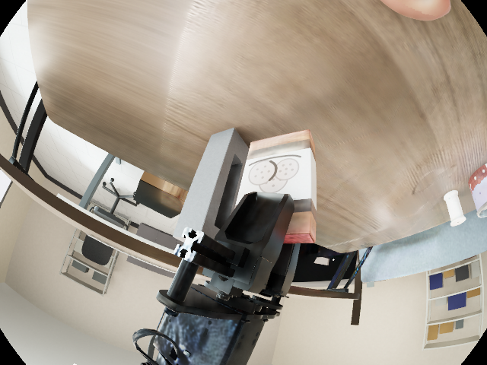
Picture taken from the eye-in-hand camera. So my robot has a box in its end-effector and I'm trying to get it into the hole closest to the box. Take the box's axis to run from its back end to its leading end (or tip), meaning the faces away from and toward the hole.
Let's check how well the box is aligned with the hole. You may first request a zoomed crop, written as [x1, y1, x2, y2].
[80, 90, 330, 340]
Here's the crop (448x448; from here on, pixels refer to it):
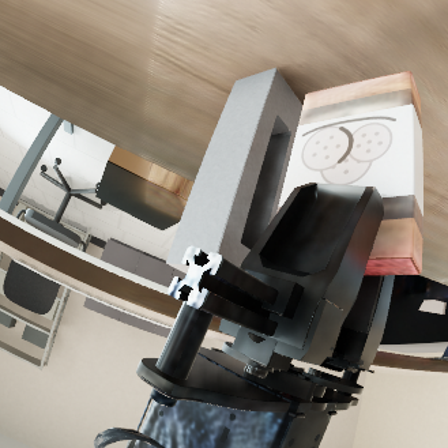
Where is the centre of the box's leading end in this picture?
(298, 174)
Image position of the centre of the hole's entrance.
(269, 180)
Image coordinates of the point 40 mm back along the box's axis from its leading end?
(400, 160)
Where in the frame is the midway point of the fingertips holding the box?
(358, 206)
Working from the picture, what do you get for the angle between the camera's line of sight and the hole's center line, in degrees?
56°
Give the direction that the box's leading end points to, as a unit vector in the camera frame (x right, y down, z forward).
[-0.86, 0.12, 0.49]
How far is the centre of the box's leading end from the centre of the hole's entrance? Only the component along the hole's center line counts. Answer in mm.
34.4 mm
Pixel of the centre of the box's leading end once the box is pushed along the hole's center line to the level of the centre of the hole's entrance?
(230, 182)
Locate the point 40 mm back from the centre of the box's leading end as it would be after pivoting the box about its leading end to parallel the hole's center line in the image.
(400, 160)
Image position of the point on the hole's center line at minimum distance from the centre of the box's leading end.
(330, 172)
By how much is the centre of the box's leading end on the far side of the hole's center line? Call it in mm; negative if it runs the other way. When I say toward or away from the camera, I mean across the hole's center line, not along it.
-30.4
